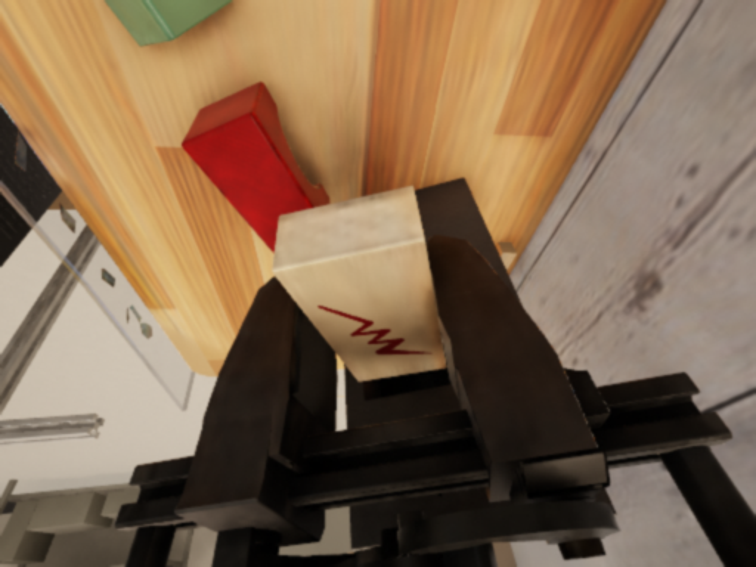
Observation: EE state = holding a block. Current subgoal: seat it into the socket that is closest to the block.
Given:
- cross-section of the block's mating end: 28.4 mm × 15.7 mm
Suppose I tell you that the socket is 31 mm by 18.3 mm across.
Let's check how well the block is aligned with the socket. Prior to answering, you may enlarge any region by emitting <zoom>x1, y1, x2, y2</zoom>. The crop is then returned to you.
<zoom>250, 120, 550, 420</zoom>
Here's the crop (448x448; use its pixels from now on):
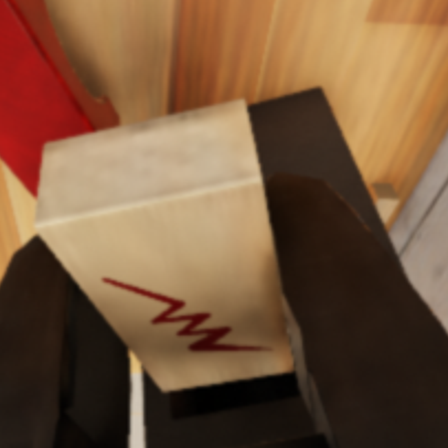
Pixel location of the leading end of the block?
(224, 350)
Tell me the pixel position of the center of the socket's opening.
(231, 370)
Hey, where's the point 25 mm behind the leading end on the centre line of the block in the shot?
(201, 295)
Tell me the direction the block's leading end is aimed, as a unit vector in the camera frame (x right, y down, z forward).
[0.21, 0.56, 0.80]
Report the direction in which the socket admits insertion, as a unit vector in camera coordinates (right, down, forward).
[0.24, 0.60, 0.76]
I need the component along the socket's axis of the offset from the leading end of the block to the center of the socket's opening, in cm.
1.05
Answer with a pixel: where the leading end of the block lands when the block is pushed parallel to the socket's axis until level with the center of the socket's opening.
(232, 369)
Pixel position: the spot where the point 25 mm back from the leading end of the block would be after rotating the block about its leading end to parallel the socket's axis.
(198, 289)
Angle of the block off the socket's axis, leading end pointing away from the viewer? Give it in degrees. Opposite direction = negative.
+4
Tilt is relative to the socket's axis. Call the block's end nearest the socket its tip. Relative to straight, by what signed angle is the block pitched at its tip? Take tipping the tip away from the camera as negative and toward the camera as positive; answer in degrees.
-4°
